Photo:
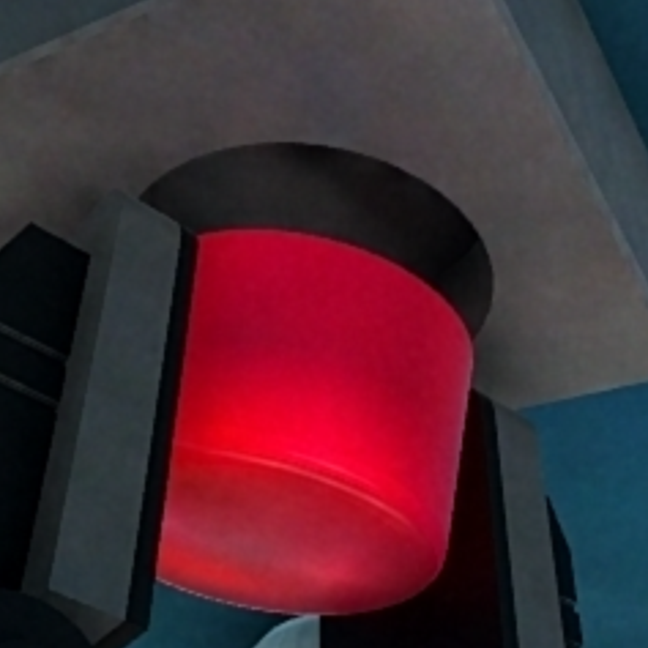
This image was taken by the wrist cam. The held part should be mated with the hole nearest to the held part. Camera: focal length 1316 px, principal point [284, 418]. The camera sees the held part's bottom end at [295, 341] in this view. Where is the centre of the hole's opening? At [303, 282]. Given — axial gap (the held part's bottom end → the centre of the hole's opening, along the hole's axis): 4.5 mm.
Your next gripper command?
Tilt the held part's rear end 3° right and 6° to the near side, pivoting on its leading end. Shift the held part 2.4 mm to the near side. Then guide it straight in.
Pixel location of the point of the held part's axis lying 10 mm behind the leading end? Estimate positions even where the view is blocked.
[273, 444]
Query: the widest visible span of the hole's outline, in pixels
378
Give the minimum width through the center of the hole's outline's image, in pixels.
248
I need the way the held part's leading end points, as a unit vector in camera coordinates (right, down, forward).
[0.18, -0.86, 0.48]
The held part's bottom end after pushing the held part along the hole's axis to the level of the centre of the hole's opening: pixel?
[301, 301]
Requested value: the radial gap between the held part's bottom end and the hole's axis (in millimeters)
2.4
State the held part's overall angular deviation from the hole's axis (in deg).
6
